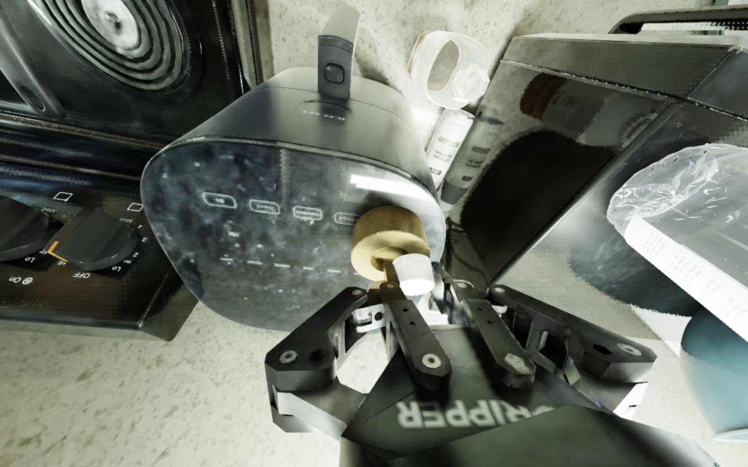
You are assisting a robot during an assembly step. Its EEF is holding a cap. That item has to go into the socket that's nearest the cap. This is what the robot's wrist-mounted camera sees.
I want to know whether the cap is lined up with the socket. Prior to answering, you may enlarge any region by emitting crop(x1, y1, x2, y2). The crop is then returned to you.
crop(330, 190, 470, 330)
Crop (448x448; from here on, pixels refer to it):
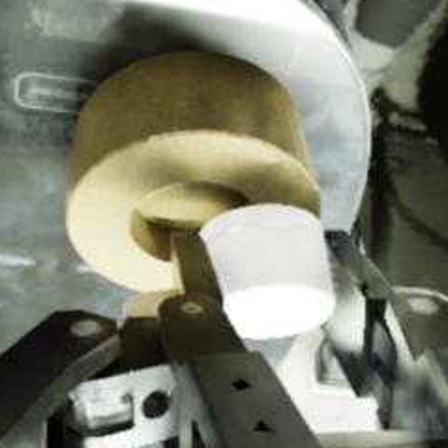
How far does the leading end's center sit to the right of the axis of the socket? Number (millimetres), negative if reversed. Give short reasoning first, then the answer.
Leading end at (259, 236), socket at (193, 225)
Gap along the axis ≈ 4.3 mm
Pushed straight in, it lands at (256, 222)
Its miss has a component of 63.7 px to the right
Scale that way ≈ 4.19 px/mm
Offset = 63.7 / 4.19 = 15.2 mm
=> +15.2
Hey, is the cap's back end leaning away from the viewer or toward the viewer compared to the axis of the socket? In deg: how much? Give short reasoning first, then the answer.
If it were straight, the cap would be seen about 51° from end-on
It's seen about 61° from end-on
Its back end leans 61 - 51 = 10° away from the viewer, so its leading end points toward the viewer
=> away, 10 degrees
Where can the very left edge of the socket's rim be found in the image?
(129, 232)
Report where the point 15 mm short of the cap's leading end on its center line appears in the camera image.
(267, 295)
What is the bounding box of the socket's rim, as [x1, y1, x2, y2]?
[128, 181, 257, 264]
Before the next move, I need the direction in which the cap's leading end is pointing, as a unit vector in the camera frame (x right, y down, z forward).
[-0.02, -0.80, 0.60]
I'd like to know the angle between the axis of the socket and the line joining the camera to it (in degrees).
50 degrees
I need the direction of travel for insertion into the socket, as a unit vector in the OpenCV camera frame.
[0.00, -0.68, 0.73]
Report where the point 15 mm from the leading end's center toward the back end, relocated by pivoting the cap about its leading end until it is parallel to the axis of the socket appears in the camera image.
(267, 289)
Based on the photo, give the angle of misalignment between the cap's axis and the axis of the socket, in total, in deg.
10 degrees
